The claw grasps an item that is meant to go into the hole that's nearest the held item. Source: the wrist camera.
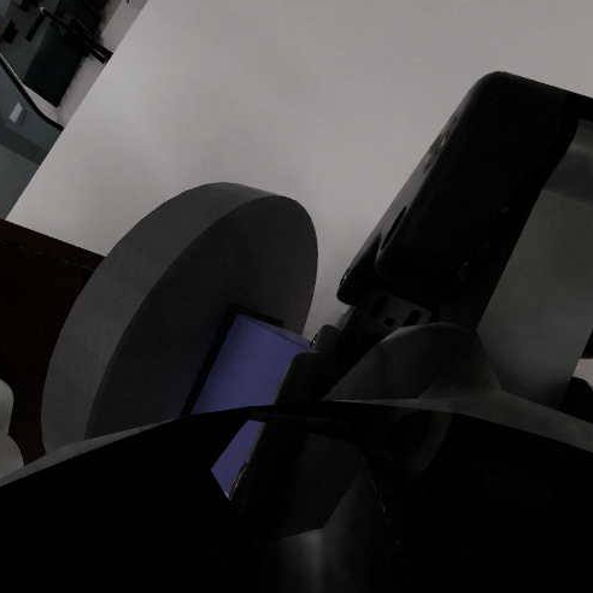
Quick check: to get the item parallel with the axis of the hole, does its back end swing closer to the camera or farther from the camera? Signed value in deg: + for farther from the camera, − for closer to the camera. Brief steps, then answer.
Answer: If it were straight, the item would be seen about 69° from end-on
It's seen about 68° from end-on
Its back end leans 69 - 68 = 1° closer to the camera, so its leading end points farther from the camera
Final answer: 1
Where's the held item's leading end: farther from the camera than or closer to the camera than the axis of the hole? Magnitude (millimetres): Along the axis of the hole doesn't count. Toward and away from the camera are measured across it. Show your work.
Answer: Leading end at (239, 382), hole at (233, 375)
Gap along the axis ≈ 2.2 mm
Pushed straight in, it lands at (235, 379)
Its miss has a component of 3.3 px farther from the camera
Scale that way ≈ 0.84 px/mm
Offset = 3.3 / 0.84 = 3.9 mm
Final answer: 3.9 mm farther
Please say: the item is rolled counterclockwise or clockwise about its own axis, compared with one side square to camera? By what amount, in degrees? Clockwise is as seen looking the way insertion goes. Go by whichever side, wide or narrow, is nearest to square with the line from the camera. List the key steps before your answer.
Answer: Across its leading end, its midline runs from (212, 437) to (267, 323)
Square to the camera, that would run from (204, 438) to (273, 327)
So it's rolled about 15° counterclockwise
Final answer: 15 deg counterclockwise
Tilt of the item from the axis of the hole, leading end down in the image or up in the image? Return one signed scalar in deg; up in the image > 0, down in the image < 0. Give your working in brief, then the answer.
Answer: Leading end at (239, 382)
10 mm back along its center line: (257, 393)
If it were straight, that would be at (257, 393)
The difference has a component of 0.4 px down in the image
At about 2.28 px/mm, that's 0.4 / 2.28 = 0.2 mm
Its back end leans asin(0.2 / 10) = 1° that way, so its leading end points up in the image
Final answer: 1
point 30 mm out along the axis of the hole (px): (292, 410)
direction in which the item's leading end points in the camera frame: [-0.76, -0.44, 0.48]
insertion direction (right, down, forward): [-0.78, -0.43, 0.46]
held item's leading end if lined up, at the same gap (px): (237, 377)
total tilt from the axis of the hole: 2 deg
